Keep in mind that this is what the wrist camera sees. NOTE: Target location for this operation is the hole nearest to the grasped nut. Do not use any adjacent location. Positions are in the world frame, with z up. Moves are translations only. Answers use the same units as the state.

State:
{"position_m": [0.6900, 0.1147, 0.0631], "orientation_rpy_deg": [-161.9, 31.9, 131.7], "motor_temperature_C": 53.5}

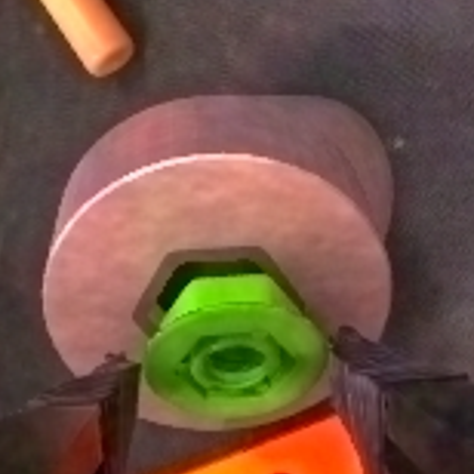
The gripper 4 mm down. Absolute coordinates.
[0.6900, 0.1147, 0.0591]
